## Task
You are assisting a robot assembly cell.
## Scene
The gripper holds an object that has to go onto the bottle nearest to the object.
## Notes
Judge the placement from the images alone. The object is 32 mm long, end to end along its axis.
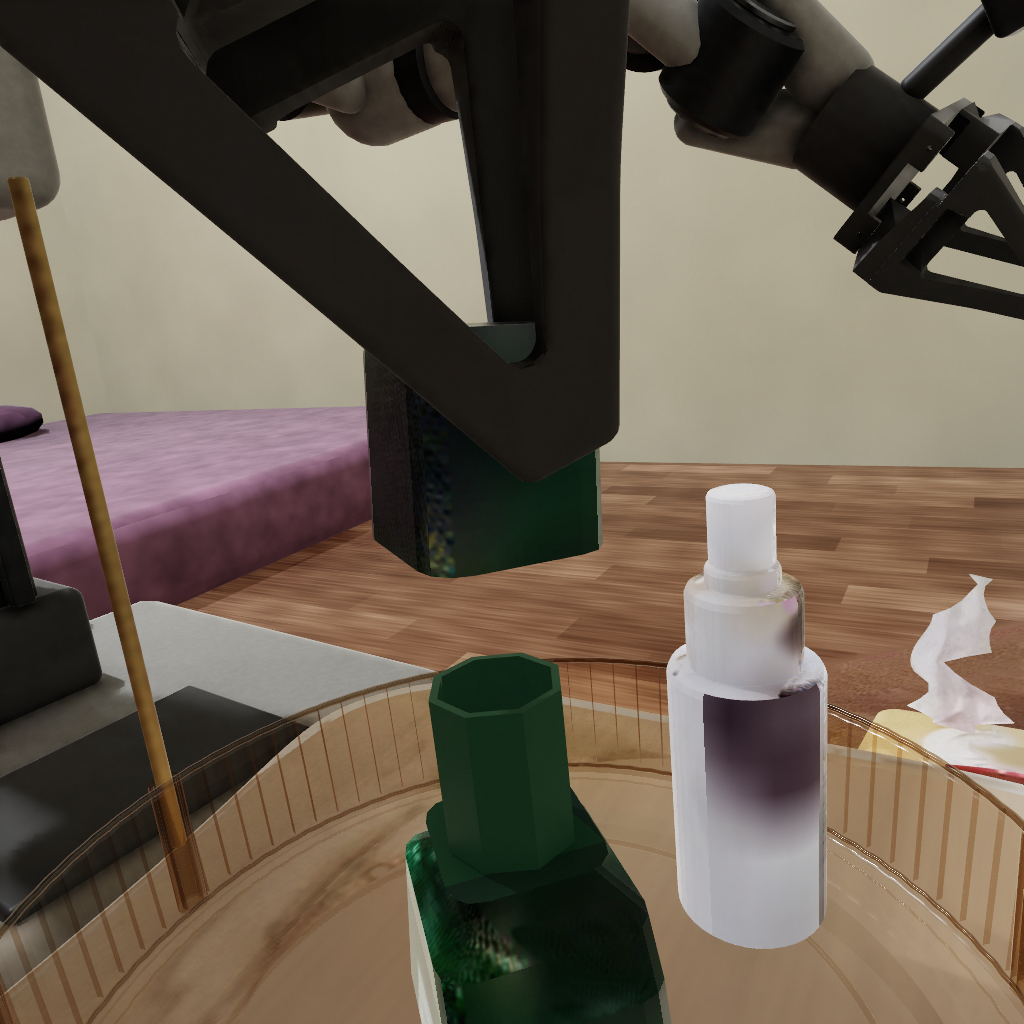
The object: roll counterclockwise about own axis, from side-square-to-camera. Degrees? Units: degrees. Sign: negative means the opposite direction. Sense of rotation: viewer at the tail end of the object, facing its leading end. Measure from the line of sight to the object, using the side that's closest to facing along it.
25

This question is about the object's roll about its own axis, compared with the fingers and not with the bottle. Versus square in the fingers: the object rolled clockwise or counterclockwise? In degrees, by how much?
16° counterclockwise

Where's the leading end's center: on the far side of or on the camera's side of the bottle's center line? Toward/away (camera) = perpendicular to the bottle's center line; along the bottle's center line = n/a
Camera's side

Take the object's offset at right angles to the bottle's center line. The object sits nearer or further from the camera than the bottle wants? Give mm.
Nearer, 8 mm.

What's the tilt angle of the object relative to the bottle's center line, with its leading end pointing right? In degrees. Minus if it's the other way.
-4

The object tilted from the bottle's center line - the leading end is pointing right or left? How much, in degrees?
4° left

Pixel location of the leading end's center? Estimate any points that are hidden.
[483, 539]

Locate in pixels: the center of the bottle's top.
[495, 682]

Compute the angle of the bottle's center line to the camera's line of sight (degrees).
63

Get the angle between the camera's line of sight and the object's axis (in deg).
74

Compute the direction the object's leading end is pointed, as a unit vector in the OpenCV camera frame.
[0.03, 0.97, 0.25]

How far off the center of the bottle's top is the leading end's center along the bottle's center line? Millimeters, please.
28 mm

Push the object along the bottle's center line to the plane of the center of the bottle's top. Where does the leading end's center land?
[502, 704]

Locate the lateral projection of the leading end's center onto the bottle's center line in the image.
[477, 525]
